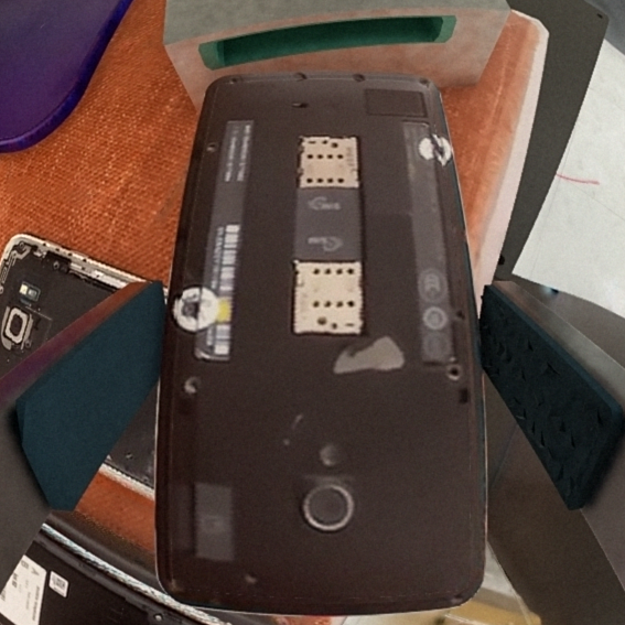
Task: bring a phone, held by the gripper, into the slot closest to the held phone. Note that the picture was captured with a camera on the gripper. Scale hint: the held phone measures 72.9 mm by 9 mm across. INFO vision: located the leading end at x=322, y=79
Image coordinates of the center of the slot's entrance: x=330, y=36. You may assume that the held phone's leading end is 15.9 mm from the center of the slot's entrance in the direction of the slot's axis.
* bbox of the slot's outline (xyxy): [211, 16, 444, 67]
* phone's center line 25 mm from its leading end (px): x=321, y=135
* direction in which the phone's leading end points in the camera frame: [0.00, -0.96, 0.29]
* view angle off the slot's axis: 45.0 degrees
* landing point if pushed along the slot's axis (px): x=314, y=45
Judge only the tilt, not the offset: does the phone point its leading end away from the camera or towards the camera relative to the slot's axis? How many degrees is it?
10.4 degrees away
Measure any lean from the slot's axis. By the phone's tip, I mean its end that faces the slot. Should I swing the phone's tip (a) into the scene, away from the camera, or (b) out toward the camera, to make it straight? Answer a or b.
b
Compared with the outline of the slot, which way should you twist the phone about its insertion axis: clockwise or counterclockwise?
Twist it counterclockwise.
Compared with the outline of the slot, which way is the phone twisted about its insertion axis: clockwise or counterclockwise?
It's twisted clockwise.
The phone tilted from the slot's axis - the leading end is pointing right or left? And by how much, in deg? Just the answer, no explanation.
7.4 degrees right
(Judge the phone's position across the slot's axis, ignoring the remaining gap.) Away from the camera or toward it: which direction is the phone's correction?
Toward the camera.
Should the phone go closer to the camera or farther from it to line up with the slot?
Closer
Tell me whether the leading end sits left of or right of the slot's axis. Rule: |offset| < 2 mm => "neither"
left
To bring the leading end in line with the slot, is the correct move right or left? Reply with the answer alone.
right
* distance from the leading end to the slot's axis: 7 mm
